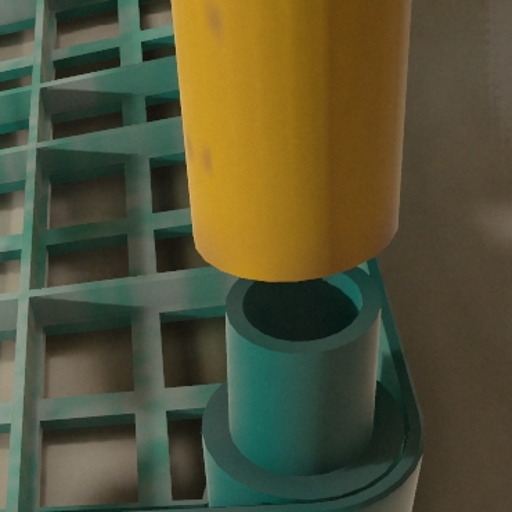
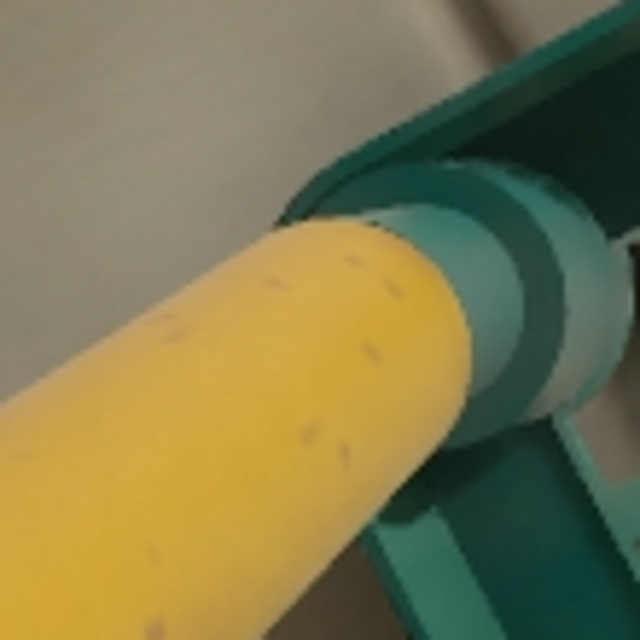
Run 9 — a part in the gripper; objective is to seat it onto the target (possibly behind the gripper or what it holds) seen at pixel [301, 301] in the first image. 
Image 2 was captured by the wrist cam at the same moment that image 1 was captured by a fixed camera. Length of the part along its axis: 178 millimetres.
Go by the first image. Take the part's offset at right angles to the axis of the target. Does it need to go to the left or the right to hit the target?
right
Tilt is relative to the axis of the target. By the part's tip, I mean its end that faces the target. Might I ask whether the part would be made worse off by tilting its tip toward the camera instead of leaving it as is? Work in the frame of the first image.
Yes
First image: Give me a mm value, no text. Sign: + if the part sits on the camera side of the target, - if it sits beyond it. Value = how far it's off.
-2
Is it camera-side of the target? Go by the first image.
No.
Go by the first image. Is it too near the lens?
No
